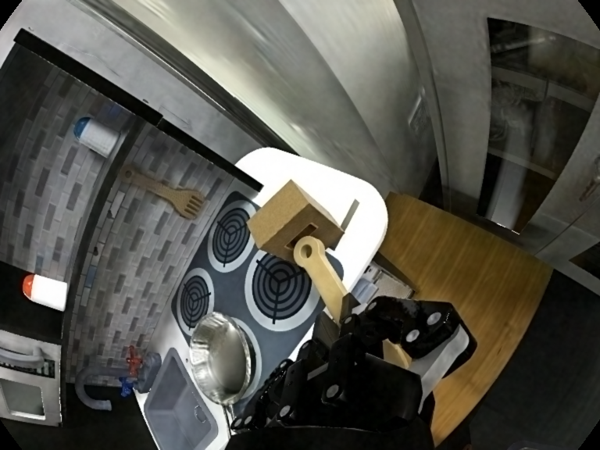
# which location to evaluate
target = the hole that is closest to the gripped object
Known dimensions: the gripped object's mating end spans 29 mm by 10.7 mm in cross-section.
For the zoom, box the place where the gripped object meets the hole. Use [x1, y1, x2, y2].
[250, 210, 390, 350]
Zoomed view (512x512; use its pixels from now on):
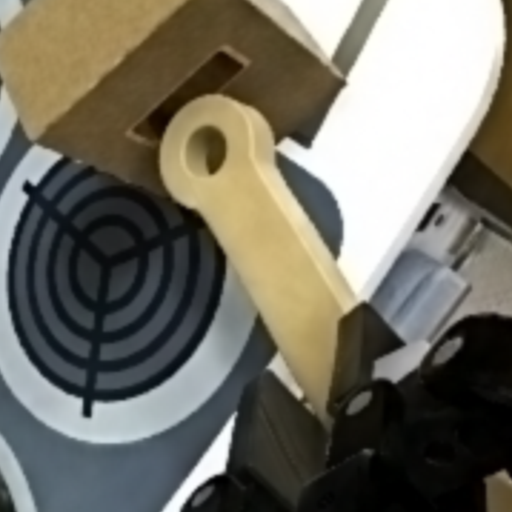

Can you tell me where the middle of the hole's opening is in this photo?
(188, 98)

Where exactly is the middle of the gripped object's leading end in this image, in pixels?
(190, 113)

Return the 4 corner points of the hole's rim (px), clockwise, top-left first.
(129, 130), (220, 48), (246, 66), (157, 144)

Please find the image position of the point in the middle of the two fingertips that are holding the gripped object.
(338, 375)

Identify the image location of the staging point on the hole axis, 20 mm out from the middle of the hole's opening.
(224, 155)

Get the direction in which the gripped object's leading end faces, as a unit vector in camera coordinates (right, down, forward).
[-0.42, -0.67, 0.62]

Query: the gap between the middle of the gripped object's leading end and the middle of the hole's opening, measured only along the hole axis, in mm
2.1

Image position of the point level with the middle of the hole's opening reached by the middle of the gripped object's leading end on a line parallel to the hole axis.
(186, 108)

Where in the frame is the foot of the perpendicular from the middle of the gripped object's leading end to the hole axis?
(191, 103)

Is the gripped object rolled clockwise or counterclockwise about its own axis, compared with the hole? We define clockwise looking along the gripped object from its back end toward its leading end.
Counterclockwise

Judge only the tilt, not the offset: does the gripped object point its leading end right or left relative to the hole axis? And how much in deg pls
1 degree right

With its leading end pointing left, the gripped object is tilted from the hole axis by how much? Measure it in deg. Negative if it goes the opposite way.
-1

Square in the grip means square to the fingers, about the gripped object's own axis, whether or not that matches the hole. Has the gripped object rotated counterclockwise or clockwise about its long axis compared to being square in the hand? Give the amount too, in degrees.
4 degrees counterclockwise

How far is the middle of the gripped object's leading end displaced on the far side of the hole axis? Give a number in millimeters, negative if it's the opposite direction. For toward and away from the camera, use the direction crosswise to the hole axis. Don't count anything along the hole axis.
3.5

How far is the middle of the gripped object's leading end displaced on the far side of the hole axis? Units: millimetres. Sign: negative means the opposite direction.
3.5
